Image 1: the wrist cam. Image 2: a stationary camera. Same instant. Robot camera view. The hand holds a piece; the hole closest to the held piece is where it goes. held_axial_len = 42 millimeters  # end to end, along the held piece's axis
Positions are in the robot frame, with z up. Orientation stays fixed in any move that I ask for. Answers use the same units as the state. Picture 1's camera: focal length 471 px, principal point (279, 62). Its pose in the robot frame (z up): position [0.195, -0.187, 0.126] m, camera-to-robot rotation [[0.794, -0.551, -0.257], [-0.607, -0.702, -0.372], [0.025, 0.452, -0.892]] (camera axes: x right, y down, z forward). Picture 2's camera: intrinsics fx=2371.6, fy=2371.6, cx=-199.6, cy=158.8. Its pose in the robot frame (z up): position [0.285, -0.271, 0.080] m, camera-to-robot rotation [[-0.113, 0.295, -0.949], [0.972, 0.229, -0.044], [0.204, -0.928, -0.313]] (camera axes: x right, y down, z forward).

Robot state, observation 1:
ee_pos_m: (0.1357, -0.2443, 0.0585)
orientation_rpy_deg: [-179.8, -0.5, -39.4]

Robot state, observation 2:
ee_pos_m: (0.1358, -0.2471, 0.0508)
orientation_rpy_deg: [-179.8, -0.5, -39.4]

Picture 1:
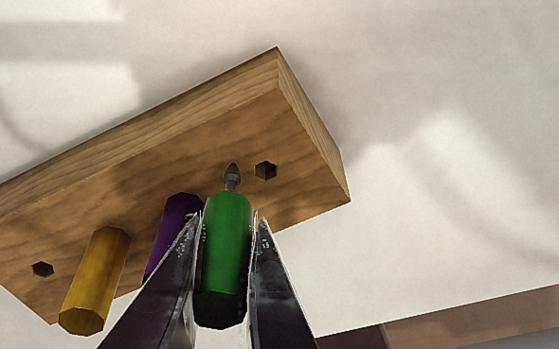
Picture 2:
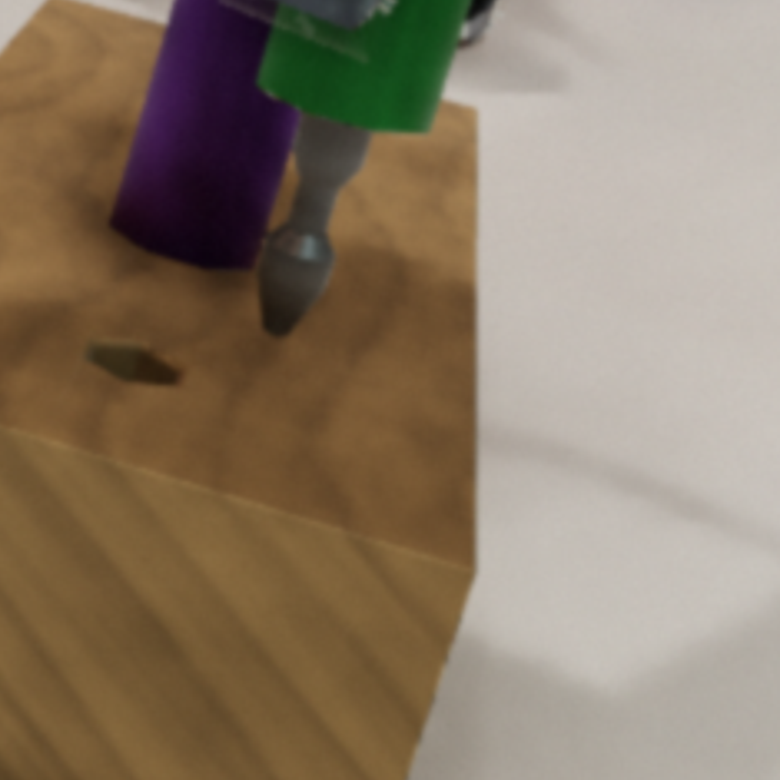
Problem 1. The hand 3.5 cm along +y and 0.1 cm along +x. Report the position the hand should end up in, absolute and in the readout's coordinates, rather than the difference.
(0.1368, -0.2121, 0.0508)
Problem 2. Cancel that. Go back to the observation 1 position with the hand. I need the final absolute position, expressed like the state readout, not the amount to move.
(0.1357, -0.2443, 0.0585)
